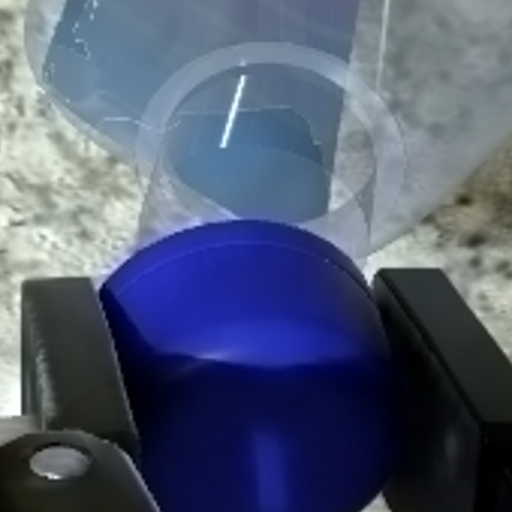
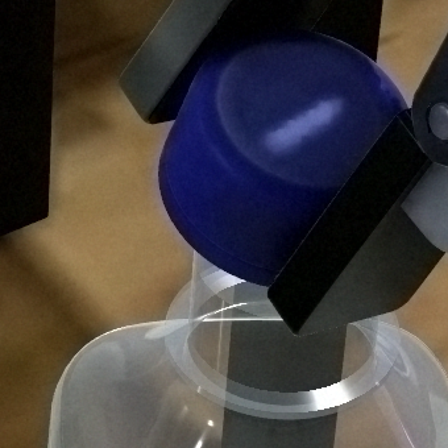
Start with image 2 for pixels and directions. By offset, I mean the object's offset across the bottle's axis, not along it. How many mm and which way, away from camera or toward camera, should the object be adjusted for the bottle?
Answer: 1.6 mm away from the camera.

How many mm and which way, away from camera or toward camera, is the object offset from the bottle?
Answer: 1.6 mm toward the camera.

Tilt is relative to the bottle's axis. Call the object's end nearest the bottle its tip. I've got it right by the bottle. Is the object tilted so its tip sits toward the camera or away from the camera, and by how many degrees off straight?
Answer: Tip away from the camera, 10°

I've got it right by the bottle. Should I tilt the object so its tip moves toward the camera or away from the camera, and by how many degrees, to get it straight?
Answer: Tip toward the camera, 10°

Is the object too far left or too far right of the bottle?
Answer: left

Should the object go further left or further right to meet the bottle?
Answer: right

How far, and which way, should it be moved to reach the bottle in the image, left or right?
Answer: 3.0 mm right

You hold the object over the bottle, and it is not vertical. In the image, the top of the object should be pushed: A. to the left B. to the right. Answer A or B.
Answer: A
